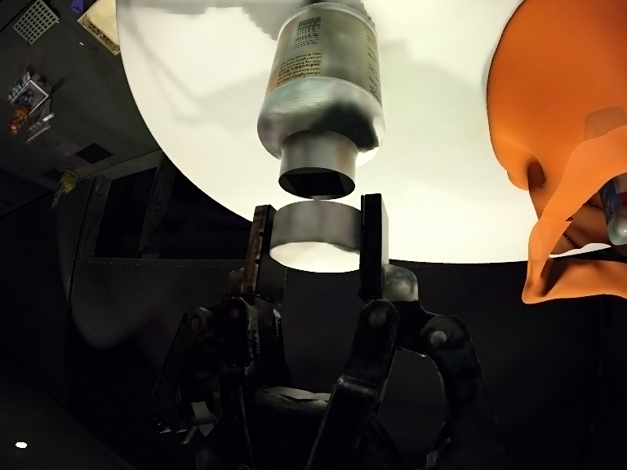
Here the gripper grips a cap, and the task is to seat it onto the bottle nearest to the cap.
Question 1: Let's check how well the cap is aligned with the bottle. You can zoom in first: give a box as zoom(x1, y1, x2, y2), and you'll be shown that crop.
zoom(260, 120, 410, 270)
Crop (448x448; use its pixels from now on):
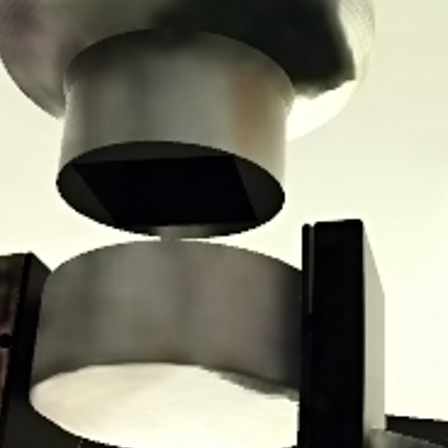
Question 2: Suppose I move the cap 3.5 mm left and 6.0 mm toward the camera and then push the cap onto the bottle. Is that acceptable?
Not yet. Swing the cap's back end 6° away from the camera, pivoting on its leading end. Then make that move, and guide it straight on.
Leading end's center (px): (186, 309)
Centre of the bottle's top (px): (170, 195)
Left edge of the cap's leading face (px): (43, 298)
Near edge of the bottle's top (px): (172, 140)
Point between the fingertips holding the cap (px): (186, 264)
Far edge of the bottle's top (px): (168, 238)
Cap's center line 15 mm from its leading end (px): (179, 415)
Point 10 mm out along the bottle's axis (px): (164, 265)
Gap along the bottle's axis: 13.9 mm
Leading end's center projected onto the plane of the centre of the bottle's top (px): (193, 215)
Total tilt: 6°
